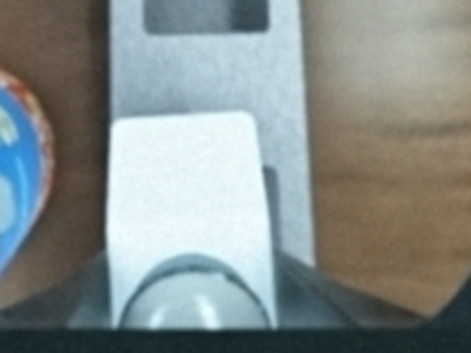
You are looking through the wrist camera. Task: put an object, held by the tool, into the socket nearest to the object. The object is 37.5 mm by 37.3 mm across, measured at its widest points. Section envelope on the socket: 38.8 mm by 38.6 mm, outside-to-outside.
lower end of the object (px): [186, 185]
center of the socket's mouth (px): [213, 238]
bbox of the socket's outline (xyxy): [144, 165, 285, 313]
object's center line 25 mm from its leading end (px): [189, 230]
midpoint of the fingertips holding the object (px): [186, 266]
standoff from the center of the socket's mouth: 16 mm
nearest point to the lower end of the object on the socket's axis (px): [217, 258]
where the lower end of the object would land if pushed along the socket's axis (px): [185, 170]
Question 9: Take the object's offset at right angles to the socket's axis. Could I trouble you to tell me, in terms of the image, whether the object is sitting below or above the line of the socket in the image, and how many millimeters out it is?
Above, 18 mm
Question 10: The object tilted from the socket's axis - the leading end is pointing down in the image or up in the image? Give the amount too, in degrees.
9° up
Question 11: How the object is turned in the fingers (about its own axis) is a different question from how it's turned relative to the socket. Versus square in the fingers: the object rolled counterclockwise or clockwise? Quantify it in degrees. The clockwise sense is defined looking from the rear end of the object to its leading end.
3° counterclockwise
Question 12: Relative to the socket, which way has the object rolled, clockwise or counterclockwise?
counterclockwise
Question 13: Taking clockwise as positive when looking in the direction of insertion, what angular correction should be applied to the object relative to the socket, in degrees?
3°
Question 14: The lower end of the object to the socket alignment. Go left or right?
right
